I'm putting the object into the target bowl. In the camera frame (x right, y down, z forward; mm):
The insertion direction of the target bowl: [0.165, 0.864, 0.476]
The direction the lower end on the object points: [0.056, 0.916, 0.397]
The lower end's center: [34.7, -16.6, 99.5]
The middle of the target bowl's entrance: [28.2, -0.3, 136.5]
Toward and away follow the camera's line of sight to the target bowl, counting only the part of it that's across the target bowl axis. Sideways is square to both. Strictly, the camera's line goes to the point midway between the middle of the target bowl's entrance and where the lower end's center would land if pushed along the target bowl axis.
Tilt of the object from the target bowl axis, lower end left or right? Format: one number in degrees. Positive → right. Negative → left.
-5

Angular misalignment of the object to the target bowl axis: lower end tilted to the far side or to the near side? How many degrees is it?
near side, 7°

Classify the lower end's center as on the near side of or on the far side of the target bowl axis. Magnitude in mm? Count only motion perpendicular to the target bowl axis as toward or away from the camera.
near side, 21.7 mm

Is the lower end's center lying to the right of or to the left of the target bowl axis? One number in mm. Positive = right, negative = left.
16.6
